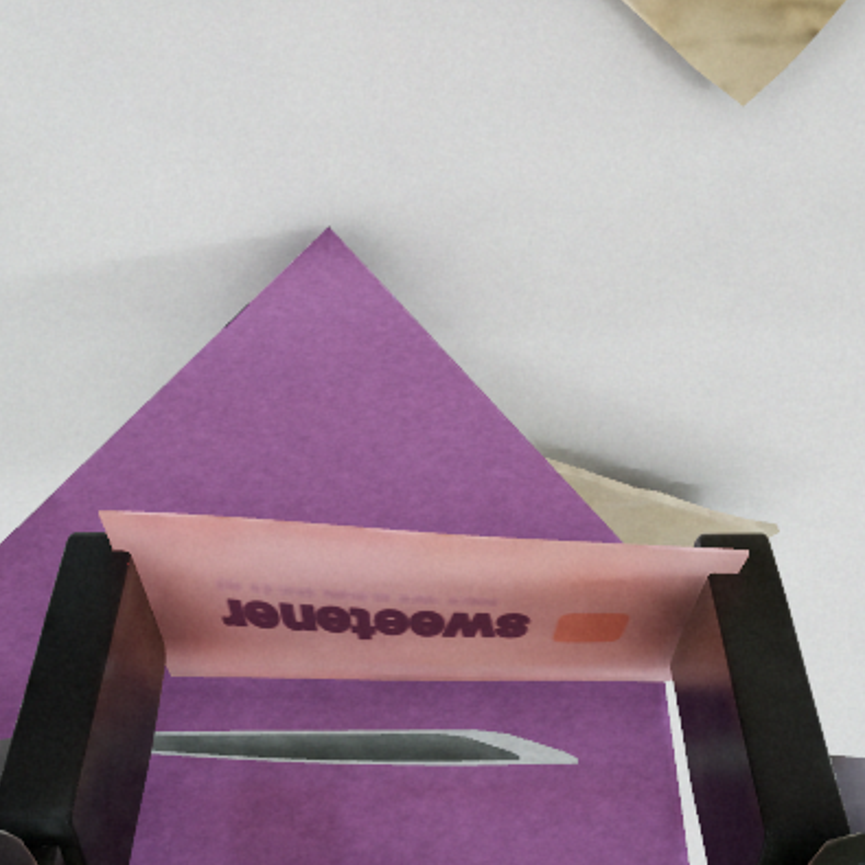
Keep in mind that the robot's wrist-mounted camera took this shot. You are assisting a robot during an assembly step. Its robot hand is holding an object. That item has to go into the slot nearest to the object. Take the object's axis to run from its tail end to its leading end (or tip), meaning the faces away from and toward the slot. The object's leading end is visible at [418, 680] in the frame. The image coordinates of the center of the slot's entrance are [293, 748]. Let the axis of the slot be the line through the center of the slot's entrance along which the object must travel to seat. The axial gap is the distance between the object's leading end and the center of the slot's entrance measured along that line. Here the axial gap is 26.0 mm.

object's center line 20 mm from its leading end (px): [419, 599]
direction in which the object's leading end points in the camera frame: [0.02, 0.51, 0.86]
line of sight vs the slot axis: 28.3 deg
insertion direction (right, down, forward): [0.03, 0.58, 0.82]
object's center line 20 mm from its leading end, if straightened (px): [416, 586]
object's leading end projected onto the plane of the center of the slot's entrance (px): [420, 776]
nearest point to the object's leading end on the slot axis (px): [273, 650]
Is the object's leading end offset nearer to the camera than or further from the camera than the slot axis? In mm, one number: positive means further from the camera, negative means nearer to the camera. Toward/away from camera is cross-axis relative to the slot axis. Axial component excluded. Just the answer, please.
-7
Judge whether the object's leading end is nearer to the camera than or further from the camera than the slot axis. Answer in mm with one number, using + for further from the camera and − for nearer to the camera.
-7
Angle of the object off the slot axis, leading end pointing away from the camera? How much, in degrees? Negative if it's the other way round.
4.9
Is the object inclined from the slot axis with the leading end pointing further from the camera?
yes
